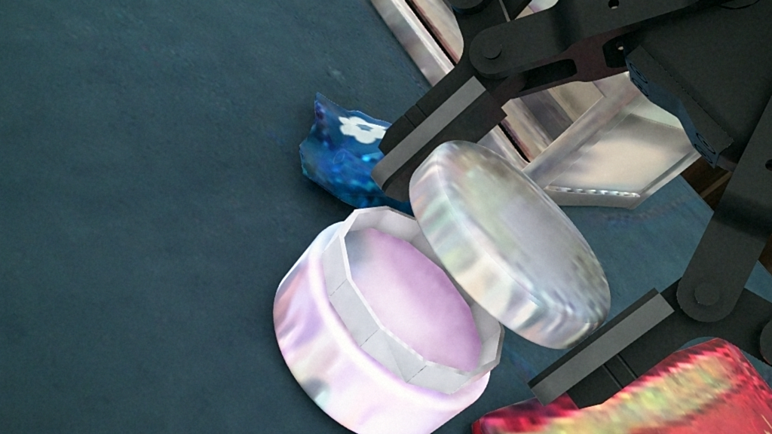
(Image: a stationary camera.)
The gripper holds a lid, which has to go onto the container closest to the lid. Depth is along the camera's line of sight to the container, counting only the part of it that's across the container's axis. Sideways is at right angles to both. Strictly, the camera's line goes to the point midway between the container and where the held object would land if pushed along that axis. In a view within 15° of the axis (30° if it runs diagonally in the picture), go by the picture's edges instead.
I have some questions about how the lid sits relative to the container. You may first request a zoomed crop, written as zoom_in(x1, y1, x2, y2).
zoom_in(280, 14, 700, 434)
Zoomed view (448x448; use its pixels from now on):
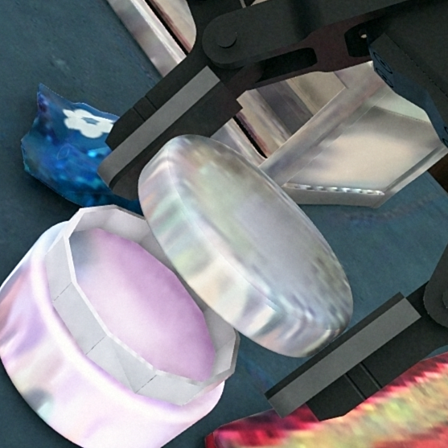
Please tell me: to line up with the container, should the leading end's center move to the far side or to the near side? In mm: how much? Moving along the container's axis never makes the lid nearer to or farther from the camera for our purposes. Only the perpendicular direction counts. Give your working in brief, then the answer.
Leading end at (234, 251), container at (156, 289)
Gap along the axis ≈ 18.6 mm
Pushed straight on, it lands at (184, 297)
Its miss has a component of 15.6 px to the far side
Scale that way ≈ 2.09 px/mm
Offset = 15.6 / 2.09 = 7.5 mm
Answer: 7.5 mm to the near side
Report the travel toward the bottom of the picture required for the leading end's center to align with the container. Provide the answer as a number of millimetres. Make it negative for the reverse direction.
-6.3
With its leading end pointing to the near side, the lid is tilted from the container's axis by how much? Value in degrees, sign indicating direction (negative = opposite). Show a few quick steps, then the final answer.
If it were straight, the lid would be seen about 64° from end-on
It's seen about 67° from end-on
Its tail end leans 67 - 64 = 3° to the far side, so its leading end points to the near side
Answer: 3
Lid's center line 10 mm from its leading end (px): (264, 225)
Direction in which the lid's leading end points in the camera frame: [-0.61, 0.64, 0.46]
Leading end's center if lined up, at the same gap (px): (205, 241)
